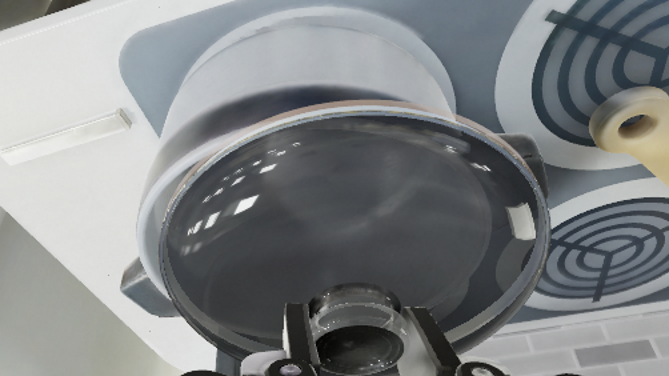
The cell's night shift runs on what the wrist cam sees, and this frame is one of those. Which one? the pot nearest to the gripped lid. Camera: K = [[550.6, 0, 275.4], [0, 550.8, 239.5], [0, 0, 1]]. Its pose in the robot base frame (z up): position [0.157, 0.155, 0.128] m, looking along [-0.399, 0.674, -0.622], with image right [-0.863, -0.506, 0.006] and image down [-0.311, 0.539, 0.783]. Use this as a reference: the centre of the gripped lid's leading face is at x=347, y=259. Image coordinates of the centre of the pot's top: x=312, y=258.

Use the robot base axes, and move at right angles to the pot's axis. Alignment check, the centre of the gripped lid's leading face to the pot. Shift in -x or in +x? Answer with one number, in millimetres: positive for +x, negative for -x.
4.4

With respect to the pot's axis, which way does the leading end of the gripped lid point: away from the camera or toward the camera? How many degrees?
away, 5°

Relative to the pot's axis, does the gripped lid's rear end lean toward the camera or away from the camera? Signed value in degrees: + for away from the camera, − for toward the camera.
-5

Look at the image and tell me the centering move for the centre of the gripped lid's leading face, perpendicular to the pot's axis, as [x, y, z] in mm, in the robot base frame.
[4.4, 14.3, 0.0]

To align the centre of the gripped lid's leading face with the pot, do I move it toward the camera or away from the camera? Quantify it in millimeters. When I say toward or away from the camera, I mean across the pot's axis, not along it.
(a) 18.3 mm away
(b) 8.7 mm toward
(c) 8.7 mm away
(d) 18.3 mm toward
c

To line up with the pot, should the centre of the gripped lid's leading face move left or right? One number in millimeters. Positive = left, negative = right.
12.2

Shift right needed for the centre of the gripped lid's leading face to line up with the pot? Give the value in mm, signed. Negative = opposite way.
-12.2
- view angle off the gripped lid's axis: 50°
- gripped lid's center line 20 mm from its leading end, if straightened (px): x=353, y=311
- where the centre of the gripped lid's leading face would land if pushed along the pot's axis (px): x=345, y=241
